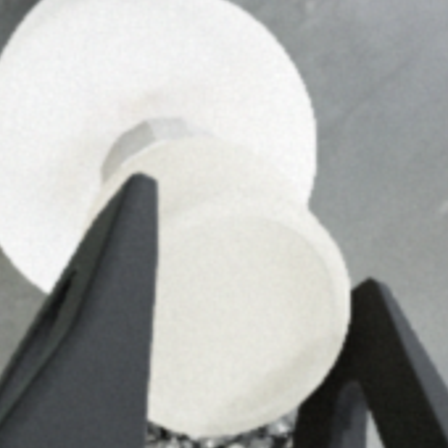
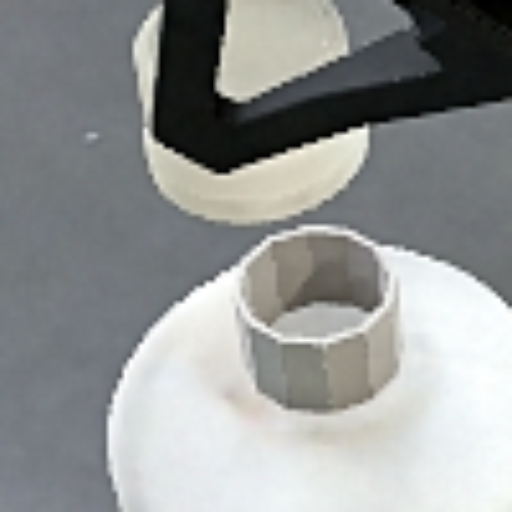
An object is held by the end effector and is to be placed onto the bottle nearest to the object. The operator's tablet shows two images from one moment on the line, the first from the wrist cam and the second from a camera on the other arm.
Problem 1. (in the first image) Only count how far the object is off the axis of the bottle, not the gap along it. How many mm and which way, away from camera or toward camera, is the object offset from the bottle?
7.7 mm toward the camera.
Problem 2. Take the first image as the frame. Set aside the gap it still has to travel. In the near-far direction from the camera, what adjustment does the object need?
Move it farther from the camera.
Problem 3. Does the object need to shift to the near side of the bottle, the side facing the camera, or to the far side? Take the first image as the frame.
far
